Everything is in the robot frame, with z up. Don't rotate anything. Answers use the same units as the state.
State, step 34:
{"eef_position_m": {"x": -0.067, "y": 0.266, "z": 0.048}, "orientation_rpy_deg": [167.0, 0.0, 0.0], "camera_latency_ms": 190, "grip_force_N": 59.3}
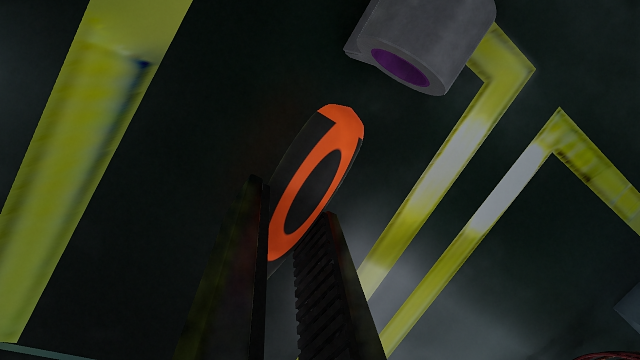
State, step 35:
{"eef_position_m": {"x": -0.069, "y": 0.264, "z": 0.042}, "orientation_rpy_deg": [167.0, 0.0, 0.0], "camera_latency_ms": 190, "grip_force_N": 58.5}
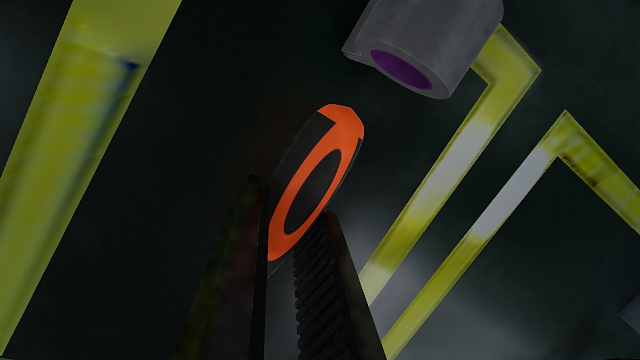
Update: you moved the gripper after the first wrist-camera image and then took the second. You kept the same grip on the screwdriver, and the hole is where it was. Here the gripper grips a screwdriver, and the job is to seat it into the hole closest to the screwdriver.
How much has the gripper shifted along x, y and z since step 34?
{"x": -0.002, "y": -0.002, "z": -0.006}
